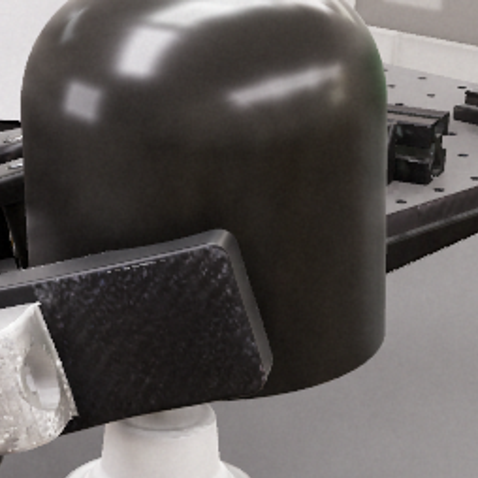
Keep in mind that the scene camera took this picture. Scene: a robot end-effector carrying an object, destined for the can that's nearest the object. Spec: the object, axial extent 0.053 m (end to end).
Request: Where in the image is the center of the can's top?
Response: (161, 410)
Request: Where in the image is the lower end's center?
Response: (208, 332)
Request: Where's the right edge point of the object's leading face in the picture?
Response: (384, 328)
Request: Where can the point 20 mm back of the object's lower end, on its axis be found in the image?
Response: (205, 204)
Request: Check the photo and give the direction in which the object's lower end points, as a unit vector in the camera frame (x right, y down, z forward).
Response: [0.04, 0.90, 0.44]
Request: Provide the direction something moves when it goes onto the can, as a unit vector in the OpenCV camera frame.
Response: [-0.01, 0.89, 0.45]
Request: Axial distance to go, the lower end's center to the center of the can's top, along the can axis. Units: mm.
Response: 12 mm
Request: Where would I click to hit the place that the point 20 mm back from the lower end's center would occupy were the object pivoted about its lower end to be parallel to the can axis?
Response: (212, 204)
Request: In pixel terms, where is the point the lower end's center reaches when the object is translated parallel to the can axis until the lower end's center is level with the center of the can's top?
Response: (206, 405)
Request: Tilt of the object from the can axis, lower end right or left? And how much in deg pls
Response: 3° right
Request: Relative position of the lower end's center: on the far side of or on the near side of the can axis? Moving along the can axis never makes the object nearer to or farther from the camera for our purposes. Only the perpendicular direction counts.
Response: Far side
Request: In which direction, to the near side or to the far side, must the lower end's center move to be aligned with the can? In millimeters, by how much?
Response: 2 mm to the near side
